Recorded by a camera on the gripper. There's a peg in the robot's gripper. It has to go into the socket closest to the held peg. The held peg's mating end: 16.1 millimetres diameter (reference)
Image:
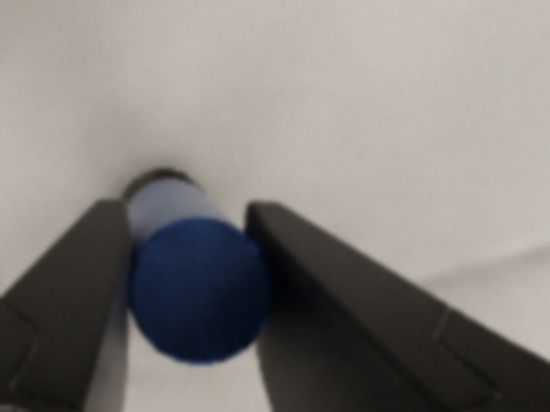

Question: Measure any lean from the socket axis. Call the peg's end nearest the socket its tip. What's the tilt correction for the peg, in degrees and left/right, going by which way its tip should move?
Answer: 5° left

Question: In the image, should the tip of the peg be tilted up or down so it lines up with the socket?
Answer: up
